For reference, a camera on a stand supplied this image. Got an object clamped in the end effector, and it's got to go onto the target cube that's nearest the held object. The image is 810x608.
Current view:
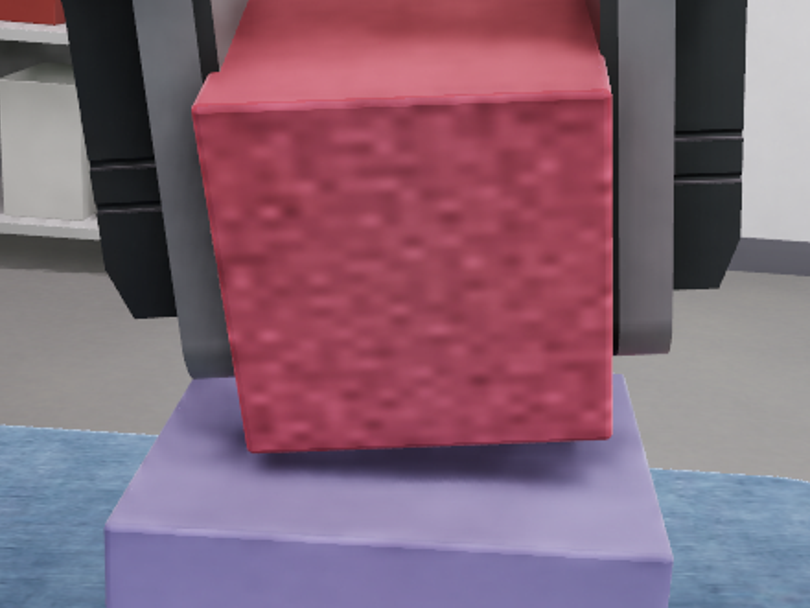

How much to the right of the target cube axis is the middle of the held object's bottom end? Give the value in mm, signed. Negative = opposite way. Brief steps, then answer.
Lower end at (436, 356), target cube at (407, 435)
Gap along the axis ≈ 7.3 mm
Pushed straight on, it lands at (432, 420)
Its miss has a component of 24.4 px to the right
Scale that way ≈ 9.52 px/mm
Offset = 24.4 / 9.52 = 2.6 mm
Final answer: +2.6
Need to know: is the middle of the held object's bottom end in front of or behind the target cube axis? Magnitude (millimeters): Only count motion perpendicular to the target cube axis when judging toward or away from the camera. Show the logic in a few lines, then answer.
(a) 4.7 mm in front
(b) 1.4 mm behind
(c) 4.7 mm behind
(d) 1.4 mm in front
Lower end at (436, 356), target cube at (407, 435)
Gap along the axis ≈ 7.3 mm
Pushed straight on, it lands at (432, 420)
Its miss has a component of 16.2 px away from the viewer
Scale that way ≈ 3.48 px/mm
Offset = 16.2 / 3.48 = 4.7 mm
Final answer: c
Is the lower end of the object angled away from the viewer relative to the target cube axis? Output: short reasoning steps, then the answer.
If it were straight, the object would be seen about 71° from end-on
It's seen about 60° from end-on
Its rear end leans 71 - 60 = 11° toward the viewer, so its lower end points away from the viewer
Final answer: yes
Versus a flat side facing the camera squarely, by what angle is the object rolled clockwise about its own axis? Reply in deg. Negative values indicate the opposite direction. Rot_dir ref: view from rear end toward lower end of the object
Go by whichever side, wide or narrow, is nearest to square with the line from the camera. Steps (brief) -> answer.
Across its lower end, its midline runs from (271, 362) to (601, 349)
Square to the camera, that would run from (270, 368) to (599, 343)
So it's rolled about 4° clockwise
Final answer: +4
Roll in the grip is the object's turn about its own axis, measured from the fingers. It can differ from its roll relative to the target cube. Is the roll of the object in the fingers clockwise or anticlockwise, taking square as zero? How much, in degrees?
2° clockwise
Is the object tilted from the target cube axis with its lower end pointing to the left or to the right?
right
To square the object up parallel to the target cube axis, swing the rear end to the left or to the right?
right
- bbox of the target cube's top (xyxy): [98, 345, 677, 558]
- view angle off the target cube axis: 68°
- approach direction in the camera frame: [-0.08, 0.94, 0.33]
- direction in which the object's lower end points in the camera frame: [0.03, 0.85, 0.52]
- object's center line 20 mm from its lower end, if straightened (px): (447, 167)
